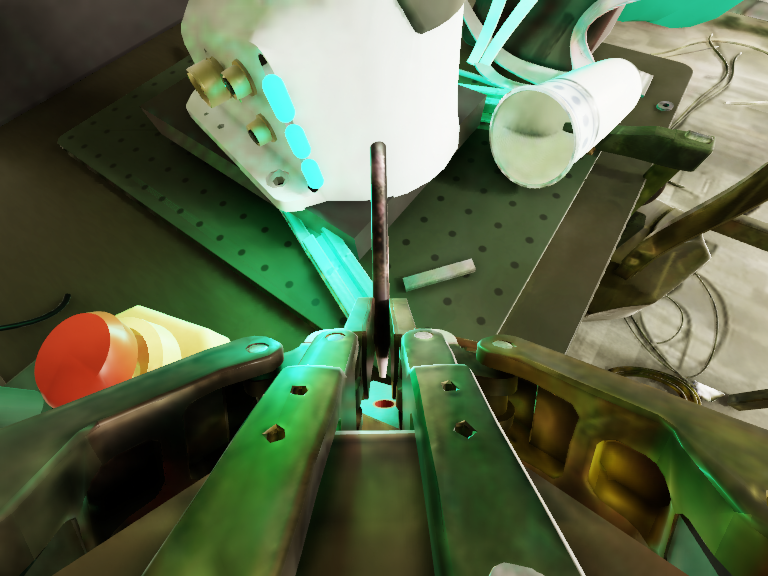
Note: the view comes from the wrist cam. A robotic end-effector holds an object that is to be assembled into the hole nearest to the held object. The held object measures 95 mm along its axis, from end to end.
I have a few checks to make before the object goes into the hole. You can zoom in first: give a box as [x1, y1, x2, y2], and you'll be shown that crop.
[290, 280, 440, 430]
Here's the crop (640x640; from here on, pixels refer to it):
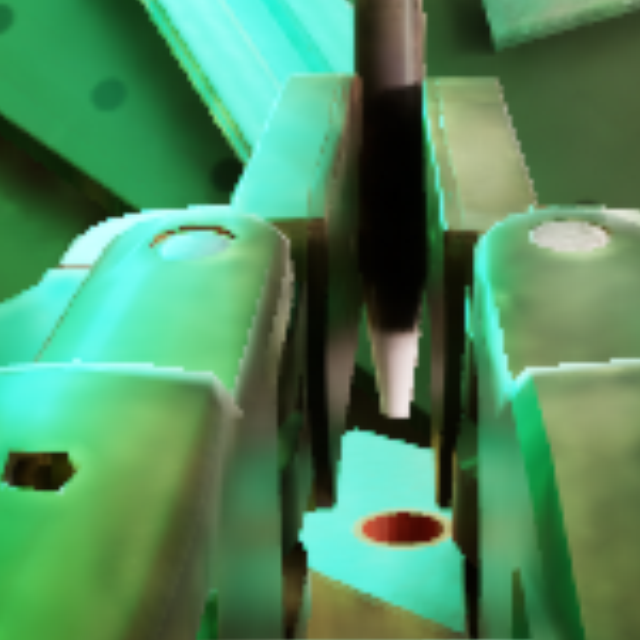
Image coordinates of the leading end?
(395, 416)
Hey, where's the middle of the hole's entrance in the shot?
(403, 528)
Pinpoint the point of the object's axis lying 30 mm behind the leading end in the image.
(388, 100)
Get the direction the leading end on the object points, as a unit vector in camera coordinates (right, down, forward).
[0.02, 1.00, -0.01]
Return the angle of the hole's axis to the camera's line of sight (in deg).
69°
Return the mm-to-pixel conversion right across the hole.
10.5
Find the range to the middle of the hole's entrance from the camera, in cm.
13.2 cm
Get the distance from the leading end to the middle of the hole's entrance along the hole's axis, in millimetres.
10.8 mm
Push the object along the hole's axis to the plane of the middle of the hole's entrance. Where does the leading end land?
(404, 529)
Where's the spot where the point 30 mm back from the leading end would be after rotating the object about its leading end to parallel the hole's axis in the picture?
(371, 101)
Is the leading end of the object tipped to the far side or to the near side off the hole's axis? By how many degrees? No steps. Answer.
Near side, 1°
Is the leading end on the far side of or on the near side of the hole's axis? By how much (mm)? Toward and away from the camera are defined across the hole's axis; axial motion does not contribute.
Near side, 0.2 mm
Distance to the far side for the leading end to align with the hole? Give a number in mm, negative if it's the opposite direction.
+0.2
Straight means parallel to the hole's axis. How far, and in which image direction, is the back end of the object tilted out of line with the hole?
3° to the right
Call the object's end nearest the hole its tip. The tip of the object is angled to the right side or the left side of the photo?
It is angled to the left side.
